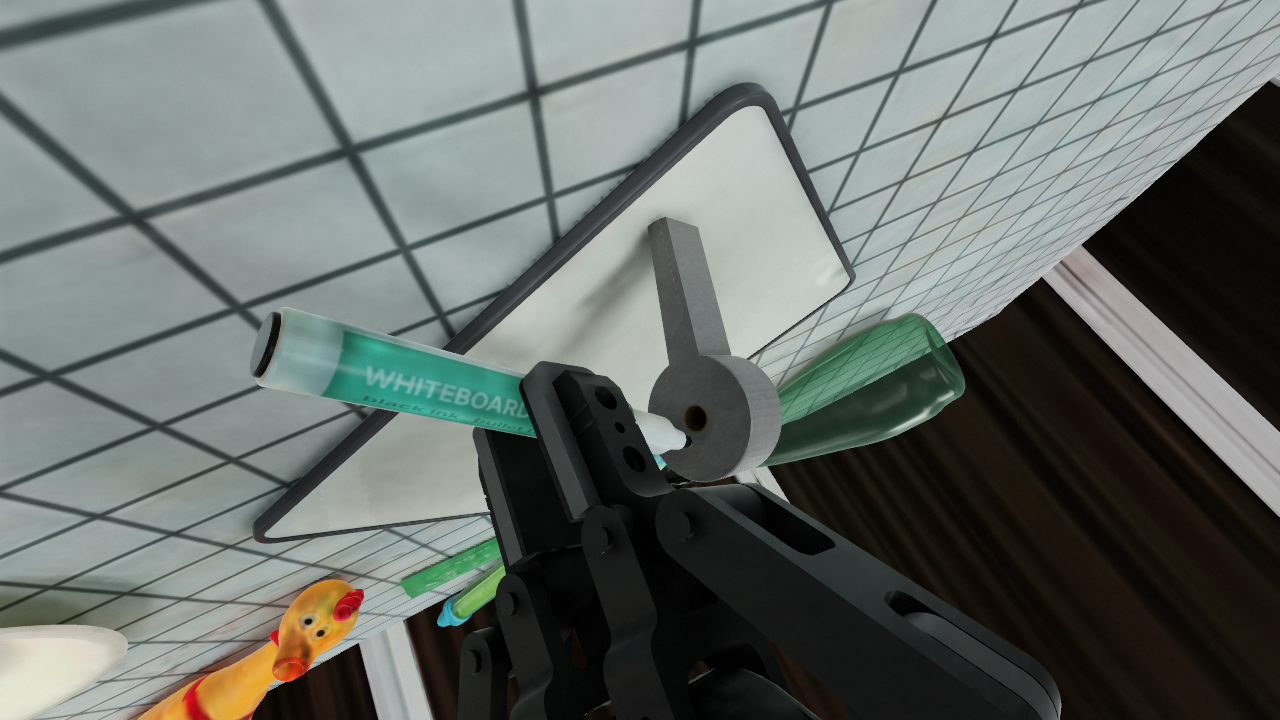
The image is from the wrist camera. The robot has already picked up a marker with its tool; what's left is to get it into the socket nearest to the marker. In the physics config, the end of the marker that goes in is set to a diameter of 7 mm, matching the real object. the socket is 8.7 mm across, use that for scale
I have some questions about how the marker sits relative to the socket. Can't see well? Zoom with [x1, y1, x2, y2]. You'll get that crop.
[600, 380, 740, 520]
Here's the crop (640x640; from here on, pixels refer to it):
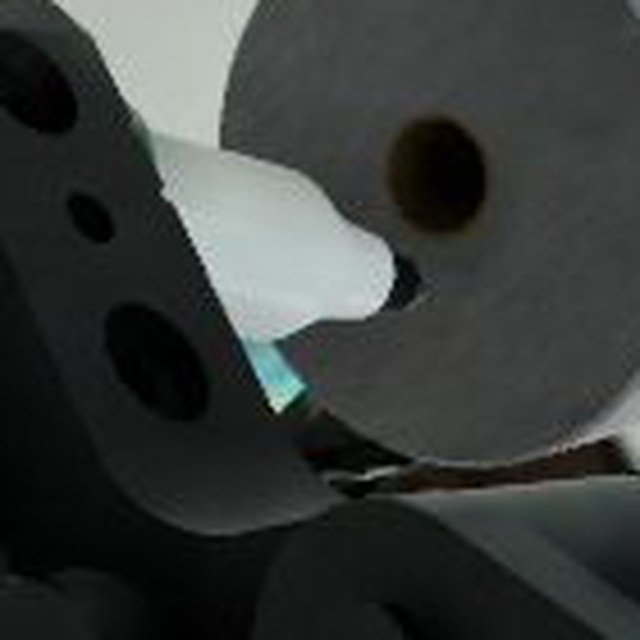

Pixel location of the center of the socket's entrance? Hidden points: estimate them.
(436, 175)

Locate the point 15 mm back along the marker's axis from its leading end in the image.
(284, 257)

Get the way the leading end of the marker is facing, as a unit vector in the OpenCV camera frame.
[0.69, 0.25, 0.68]

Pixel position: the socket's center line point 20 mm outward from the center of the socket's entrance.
(267, 200)

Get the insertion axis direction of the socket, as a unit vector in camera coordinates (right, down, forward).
[0.65, 0.00, 0.76]

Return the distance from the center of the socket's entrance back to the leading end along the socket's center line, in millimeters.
3.4

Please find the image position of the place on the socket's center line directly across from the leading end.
(409, 179)

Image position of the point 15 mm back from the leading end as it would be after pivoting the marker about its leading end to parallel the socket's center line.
(293, 314)

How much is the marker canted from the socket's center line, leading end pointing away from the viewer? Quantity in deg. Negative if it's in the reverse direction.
-1

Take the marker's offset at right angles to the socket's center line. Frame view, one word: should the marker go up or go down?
up

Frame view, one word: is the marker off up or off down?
down

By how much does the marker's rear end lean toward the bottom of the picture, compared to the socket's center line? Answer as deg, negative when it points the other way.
-15

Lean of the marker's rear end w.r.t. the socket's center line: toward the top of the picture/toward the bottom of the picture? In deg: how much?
15° up
